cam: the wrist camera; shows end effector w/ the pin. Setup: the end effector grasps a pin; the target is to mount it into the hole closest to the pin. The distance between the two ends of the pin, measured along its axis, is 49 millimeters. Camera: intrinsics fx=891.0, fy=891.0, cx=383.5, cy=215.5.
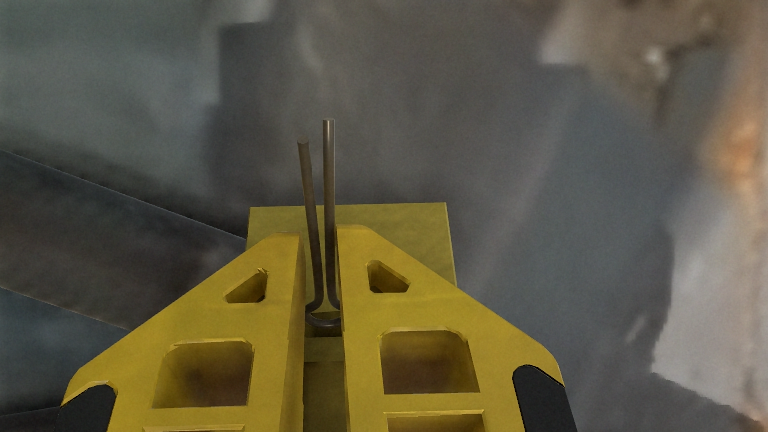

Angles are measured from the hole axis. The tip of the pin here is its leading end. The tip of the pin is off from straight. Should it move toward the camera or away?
toward

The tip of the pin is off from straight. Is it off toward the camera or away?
away

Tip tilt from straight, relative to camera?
9° away from the camera.

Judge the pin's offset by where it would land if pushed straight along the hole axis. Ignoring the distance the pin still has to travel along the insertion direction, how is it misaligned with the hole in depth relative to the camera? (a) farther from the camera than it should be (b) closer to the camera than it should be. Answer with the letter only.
b

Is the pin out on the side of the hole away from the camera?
No

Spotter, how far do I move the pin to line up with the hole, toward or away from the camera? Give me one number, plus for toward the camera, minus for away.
-2.8 mm

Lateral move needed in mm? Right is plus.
1.5 mm

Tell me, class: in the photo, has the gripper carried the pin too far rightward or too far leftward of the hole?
It has carried it too far leftward.

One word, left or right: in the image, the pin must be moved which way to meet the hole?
right
